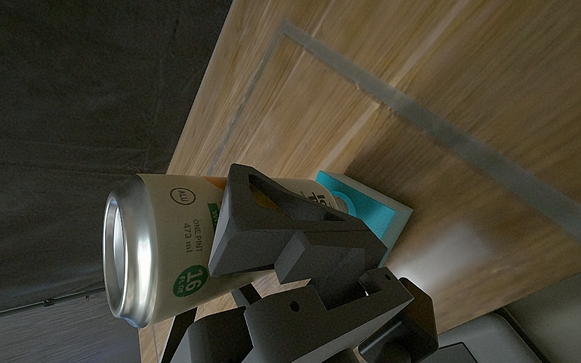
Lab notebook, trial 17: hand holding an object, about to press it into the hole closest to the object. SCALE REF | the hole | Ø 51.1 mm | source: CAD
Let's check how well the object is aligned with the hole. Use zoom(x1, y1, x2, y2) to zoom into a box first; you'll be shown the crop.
zoom(140, 80, 400, 340)
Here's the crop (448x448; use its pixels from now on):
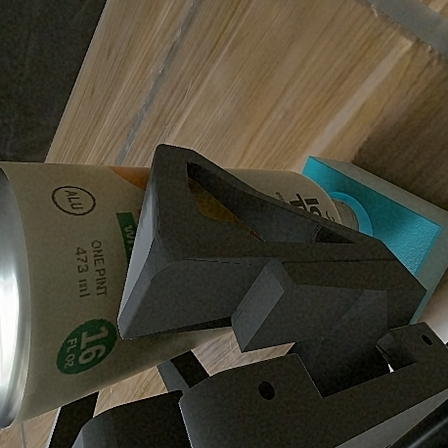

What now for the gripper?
Swing the object's rear end 3° toward the top of the picture, pivoting on its leading end. Move the object 4.2 mm toward the bottom of the picture and 2.8 mm further from the camera. Then slide it straight in.

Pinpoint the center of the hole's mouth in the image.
(334, 232)

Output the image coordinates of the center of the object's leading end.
(334, 226)

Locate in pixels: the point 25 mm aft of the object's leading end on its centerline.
(312, 230)

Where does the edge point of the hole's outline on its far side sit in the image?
(301, 235)

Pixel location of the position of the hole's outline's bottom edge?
(338, 275)

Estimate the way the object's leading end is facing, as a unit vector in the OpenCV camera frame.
[0.67, 0.01, 0.75]

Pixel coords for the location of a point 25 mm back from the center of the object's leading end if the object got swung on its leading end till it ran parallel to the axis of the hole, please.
(311, 227)

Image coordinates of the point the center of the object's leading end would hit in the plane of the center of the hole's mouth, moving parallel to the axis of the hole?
(337, 225)
